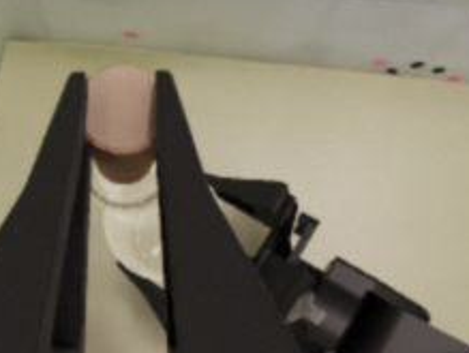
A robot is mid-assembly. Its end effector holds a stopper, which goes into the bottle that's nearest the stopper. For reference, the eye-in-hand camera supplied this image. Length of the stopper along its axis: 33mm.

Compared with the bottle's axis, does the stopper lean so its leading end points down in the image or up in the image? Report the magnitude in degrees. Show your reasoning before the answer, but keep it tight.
Leading end at (124, 157)
30 mm back along its center line: (123, 112)
If it were straight, that would be at (106, 130)
The difference has a component of 18.5 px up in the image
At about 4.15 px/mm, that's 18.5 / 4.15 = 4.5 mm
Its back end leans asin(4.5 / 30) = 9° that way, so its leading end points down in the image
=> down, 9°
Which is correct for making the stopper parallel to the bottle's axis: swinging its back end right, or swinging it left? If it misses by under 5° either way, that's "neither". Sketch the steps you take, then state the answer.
Leading end at (124, 157)
30 mm back along its center line: (123, 112)
If it were straight, that would be at (106, 130)
The difference has a component of 16.9 px right
At about 4.28 px/mm, that's 16.9 / 4.28 = 3.9 mm
Its back end leans asin(3.9 / 30) = 7° that way, so its leading end points left
=> left
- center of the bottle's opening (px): (126, 160)
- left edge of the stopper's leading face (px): (94, 156)
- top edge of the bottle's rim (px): (126, 123)
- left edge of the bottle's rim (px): (88, 161)
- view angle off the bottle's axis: 14°
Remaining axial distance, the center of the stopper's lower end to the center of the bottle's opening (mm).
Unclear when looking along the axis: probably 0 to 12 mm. A side view would help.
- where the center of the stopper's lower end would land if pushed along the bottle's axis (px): (125, 159)
